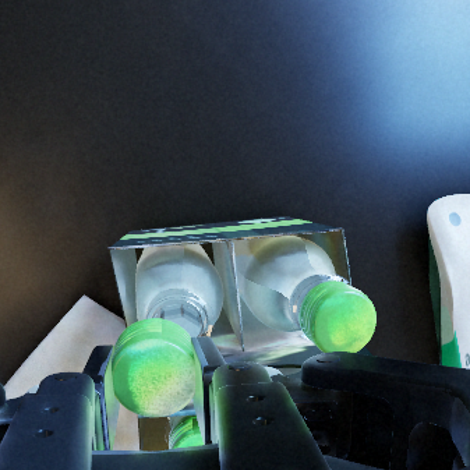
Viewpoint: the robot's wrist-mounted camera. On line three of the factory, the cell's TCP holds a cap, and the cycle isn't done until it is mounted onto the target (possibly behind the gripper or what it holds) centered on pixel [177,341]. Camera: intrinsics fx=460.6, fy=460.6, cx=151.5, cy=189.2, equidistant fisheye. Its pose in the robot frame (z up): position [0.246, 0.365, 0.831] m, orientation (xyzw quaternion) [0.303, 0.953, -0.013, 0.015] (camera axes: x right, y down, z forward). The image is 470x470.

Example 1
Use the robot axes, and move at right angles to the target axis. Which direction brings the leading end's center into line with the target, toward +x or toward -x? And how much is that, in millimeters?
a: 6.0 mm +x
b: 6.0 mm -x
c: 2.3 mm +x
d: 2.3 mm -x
b

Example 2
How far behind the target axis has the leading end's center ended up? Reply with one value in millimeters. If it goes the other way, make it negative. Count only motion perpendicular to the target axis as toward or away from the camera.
0.0

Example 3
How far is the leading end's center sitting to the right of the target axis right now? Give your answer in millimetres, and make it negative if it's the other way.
-7.4

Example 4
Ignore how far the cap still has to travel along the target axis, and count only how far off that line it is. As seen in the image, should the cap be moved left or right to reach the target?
Right

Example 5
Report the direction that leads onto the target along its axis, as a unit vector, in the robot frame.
[0.00, 0.00, -1.00]

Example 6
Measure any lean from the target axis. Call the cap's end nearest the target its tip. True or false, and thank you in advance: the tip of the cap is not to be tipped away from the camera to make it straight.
False

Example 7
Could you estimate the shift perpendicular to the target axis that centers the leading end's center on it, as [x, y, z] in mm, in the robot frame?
[-6.0, 4.3, 0.0]

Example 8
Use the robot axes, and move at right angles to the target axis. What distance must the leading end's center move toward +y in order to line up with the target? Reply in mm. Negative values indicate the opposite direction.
4.3

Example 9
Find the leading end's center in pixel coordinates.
[154, 356]

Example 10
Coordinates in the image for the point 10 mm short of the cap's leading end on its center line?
[154, 369]

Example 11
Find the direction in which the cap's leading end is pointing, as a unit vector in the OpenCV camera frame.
[0.02, -0.04, 1.00]

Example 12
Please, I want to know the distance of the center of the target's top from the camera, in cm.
16.1 cm

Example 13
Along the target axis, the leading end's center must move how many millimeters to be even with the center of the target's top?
15.9 mm

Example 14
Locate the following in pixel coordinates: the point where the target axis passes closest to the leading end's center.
[178, 356]

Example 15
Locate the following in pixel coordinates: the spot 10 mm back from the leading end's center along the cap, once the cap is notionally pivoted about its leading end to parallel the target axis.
[153, 367]

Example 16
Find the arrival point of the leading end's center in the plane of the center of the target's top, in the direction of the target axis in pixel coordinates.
[156, 341]
